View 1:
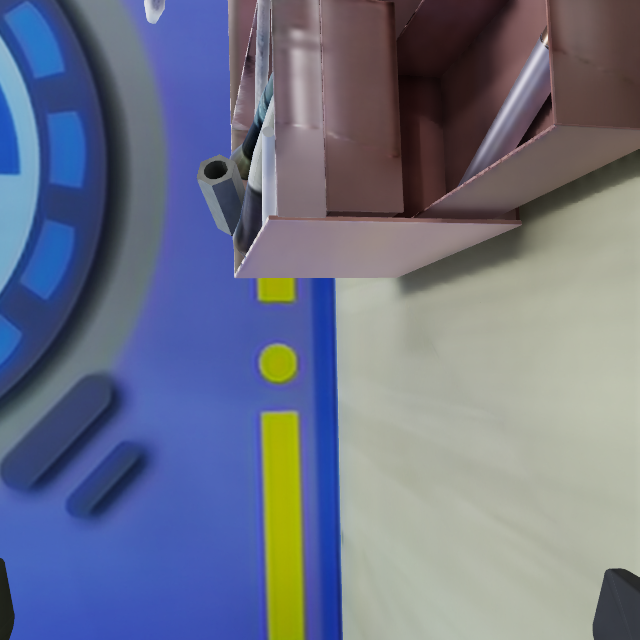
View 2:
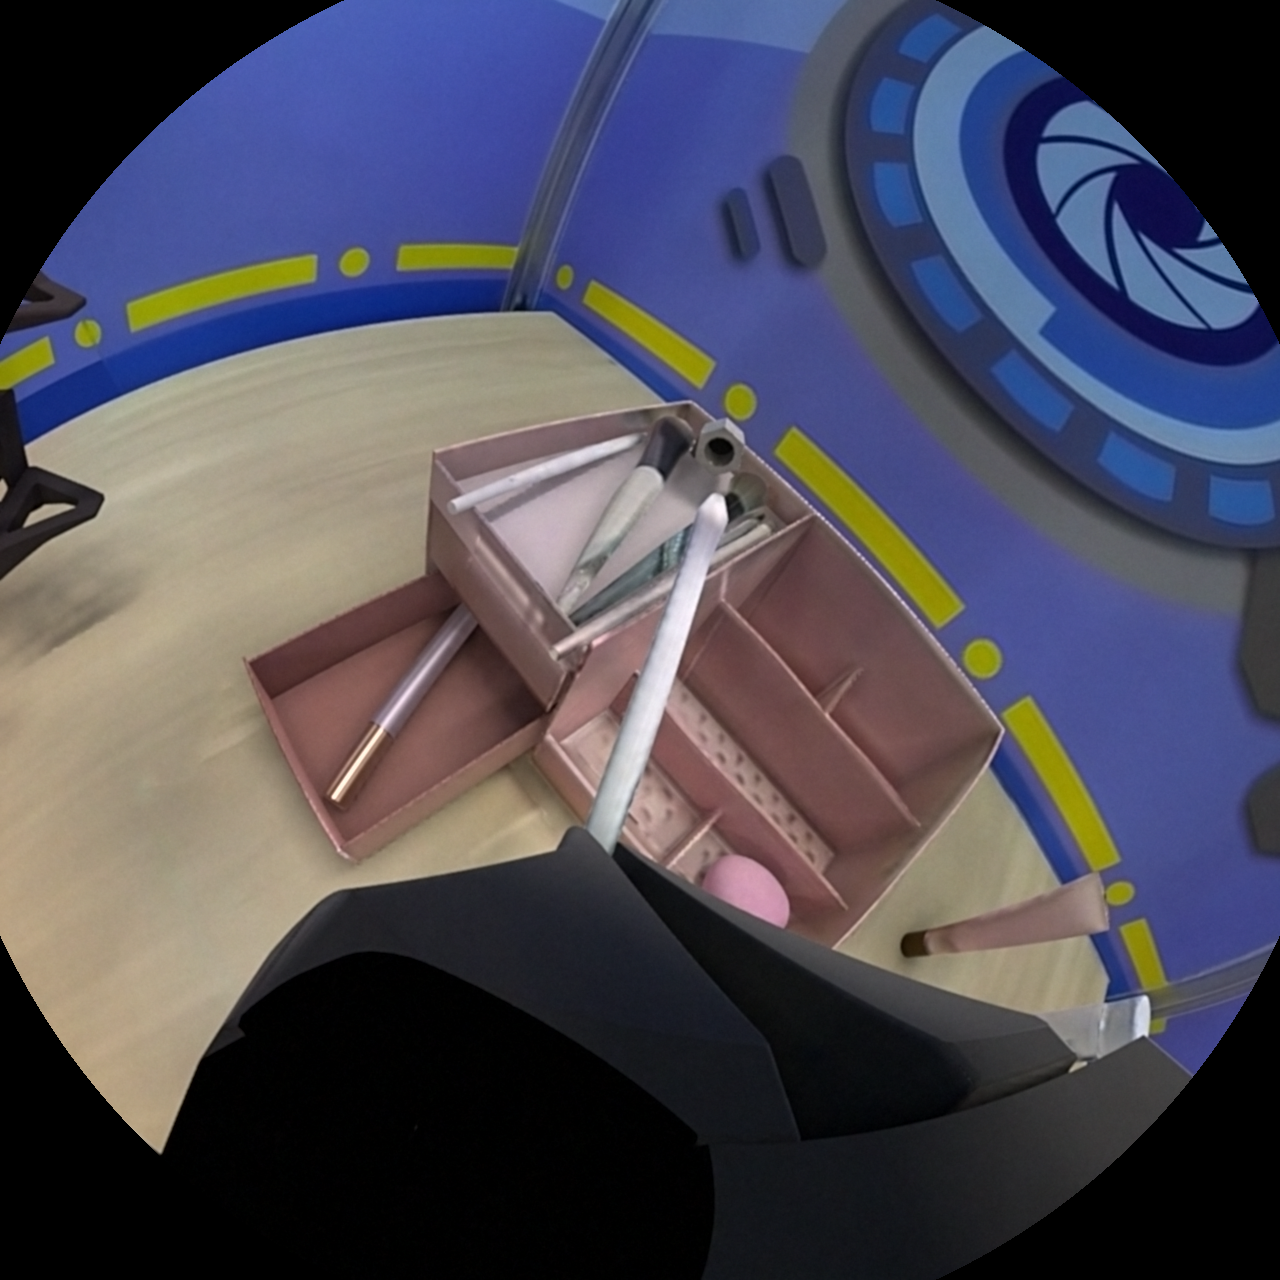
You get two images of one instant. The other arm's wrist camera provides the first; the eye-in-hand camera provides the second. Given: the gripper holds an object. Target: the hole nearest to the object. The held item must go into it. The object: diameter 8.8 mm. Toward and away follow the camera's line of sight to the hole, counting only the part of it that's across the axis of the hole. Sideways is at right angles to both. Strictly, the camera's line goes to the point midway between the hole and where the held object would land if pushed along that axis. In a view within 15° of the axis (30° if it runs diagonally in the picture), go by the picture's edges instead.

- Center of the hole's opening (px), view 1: [215, 169]
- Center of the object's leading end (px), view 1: [151, 21]
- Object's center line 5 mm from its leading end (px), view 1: [153, 10]
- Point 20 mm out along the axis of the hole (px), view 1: [206, 144]
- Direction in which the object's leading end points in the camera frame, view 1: [-0.34, 0.56, 0.75]
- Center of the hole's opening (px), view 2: [719, 452]
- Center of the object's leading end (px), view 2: [717, 498]
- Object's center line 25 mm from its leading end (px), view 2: [695, 564]
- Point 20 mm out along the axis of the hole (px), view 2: [717, 459]
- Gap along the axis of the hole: 95 mm
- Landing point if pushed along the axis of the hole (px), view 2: [724, 447]
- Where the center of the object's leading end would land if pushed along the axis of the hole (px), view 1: [210, 169]
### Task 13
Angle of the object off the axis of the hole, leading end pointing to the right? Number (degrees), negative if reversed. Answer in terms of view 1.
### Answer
-27.9
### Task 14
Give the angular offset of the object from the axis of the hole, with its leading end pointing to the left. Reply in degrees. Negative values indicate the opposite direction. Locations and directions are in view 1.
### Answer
27.9
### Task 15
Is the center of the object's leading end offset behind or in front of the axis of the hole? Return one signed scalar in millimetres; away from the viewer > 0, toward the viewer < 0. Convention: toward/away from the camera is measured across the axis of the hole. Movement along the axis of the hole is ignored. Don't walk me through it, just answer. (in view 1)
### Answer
2
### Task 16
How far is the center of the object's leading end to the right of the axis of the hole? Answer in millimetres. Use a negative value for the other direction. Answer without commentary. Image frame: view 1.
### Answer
-3
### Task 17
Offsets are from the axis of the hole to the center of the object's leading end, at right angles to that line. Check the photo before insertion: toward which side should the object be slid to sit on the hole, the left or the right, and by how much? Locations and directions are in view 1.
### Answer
The right, 3 mm
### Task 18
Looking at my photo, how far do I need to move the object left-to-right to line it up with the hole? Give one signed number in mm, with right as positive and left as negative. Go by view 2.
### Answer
-2 mm
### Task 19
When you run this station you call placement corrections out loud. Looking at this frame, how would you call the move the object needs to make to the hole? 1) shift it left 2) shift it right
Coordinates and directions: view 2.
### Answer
1
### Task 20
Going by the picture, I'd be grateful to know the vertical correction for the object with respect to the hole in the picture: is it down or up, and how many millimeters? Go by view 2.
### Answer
Down, 3 mm
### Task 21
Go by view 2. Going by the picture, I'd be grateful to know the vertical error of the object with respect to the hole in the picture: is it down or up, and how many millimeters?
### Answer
Up, 3 mm
